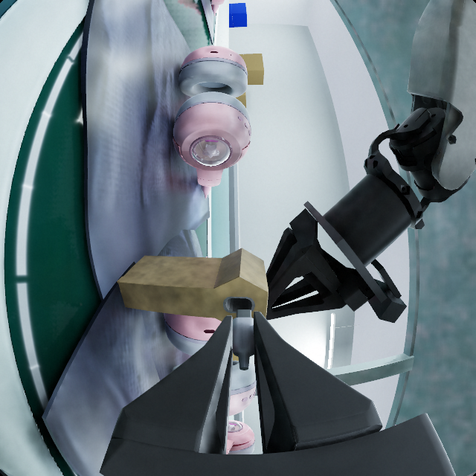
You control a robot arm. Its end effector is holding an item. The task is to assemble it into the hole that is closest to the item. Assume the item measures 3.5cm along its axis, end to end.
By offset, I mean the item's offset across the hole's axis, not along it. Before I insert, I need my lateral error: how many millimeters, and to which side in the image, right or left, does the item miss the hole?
3 mm, right

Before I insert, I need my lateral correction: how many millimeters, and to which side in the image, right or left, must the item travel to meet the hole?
3 mm, left

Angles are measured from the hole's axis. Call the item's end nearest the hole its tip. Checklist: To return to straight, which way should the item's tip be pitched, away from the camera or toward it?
The tip should be pitched 17° away from the camera.

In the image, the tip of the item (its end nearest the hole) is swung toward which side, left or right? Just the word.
left
